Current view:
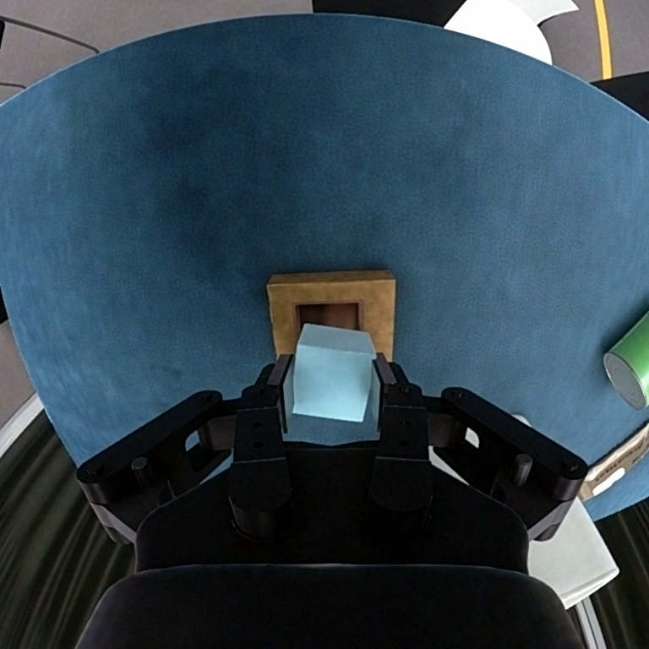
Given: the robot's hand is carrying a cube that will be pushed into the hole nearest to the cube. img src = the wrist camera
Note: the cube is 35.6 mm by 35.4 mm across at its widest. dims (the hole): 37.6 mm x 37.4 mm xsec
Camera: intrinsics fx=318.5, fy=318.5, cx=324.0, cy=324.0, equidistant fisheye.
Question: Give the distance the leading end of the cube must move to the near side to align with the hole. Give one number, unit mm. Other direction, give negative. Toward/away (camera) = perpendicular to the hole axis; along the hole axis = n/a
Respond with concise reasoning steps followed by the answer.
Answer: Leading end at (332, 357), hole at (329, 332)
Gap along the axis ≈ 14.6 mm
Pushed straight in, it lands at (332, 344)
Its miss has a component of 11.9 px to the far side
Scale that way ≈ 1.47 px/mm
Offset = 11.9 / 1.47 = 8.1 mm
Answer: 8.1

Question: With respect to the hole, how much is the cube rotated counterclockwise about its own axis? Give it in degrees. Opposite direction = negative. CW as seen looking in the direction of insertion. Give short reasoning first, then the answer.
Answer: Across its leading end, its midline runs from (300, 352) to (363, 361)
Matched to the hole, that would run from (300, 358) to (363, 356)
So it's rolled about 11° clockwise
Answer: -11

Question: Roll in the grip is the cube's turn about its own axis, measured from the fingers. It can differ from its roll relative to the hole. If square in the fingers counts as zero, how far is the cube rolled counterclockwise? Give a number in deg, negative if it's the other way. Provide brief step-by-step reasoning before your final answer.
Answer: Across its leading end, its midline runs from (300, 352) to (363, 361)
Square in the fingers, that would run from (300, 357) to (363, 357)
So it's rolled about 9° clockwise
Answer: -9

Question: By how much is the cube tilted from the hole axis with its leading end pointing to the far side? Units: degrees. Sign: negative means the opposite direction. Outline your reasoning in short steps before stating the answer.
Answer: Leading end at (332, 357)
30 mm back along its center line: (331, 379)
If it were straight, that would be at (332, 389)
The difference has a component of 9.3 px to the near side
At about 1.67 px/mm, that's 9.3 / 1.67 = 5.6 mm
Its rear end leans asin(5.6 / 30) = 11° that way, so its leading end points to the far side
Answer: 11

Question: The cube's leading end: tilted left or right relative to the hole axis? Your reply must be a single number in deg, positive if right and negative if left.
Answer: 1

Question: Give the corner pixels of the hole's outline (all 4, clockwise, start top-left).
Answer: (294, 304), (360, 302), (360, 358), (300, 360)

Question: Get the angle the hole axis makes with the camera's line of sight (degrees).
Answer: 27

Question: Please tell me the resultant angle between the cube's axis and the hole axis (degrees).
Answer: 11
